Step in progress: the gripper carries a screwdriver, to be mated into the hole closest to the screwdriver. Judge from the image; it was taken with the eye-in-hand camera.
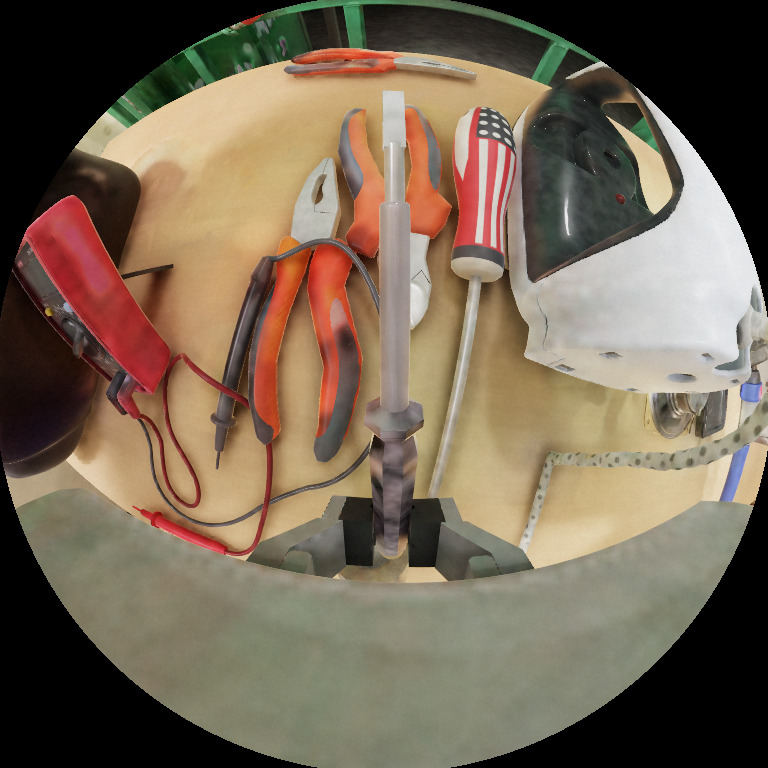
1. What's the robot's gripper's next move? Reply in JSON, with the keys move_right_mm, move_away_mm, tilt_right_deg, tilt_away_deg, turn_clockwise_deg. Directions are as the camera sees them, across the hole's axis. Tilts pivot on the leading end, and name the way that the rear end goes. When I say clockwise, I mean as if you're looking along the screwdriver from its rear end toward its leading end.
{"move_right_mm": -8.6, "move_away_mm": 1.4, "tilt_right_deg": 0, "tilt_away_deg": 4, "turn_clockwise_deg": 0}
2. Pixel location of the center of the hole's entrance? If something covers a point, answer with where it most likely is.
(370,551)
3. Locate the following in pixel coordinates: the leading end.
(391,549)
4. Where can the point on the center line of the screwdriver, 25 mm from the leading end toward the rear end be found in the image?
(392,522)
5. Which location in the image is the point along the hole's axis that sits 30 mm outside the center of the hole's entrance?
(366,515)
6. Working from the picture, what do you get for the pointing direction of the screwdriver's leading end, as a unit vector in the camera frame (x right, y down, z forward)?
[0.01, 0.84, 0.54]
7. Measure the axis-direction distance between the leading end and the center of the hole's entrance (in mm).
4.6
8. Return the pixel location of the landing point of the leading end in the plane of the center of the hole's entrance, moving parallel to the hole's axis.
(391,553)
